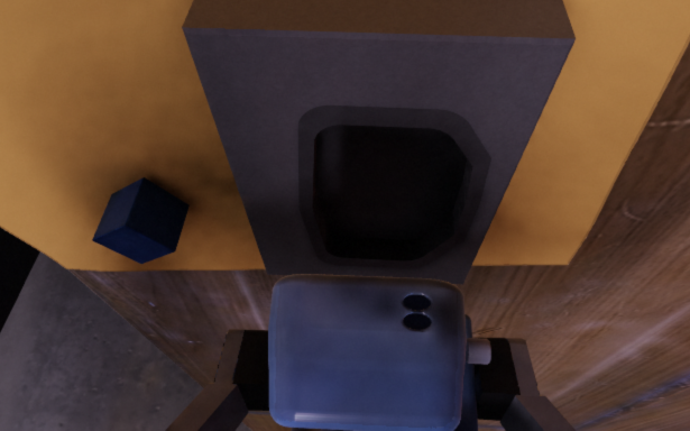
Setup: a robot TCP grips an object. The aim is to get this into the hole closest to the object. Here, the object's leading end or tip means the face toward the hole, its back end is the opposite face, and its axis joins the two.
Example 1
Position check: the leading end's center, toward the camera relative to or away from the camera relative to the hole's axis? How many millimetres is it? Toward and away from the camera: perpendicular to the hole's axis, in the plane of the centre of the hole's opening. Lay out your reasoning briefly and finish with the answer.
Leading end at (375, 309), hole at (386, 206)
Gap along the axis ≈ 47.1 mm
Pushed straight in, it lands at (379, 183)
Its miss has a component of 23.0 px toward the camera
Scale that way ≈ 1.58 px/mm
Offset = 23.0 / 1.58 = 14.6 mm
Final answer: 14.6 mm toward

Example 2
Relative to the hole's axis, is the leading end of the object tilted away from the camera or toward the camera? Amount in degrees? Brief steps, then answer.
If it were straight, the object would be seen about 68° from end-on
It's seen about 79° from end-on
Its back end leans 79 - 68 = 11° away from the camera, so its leading end points toward the camera
Final answer: 11° toward

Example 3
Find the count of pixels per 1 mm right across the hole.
2.6

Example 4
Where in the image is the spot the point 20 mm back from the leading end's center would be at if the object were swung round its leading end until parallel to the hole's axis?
(373, 378)
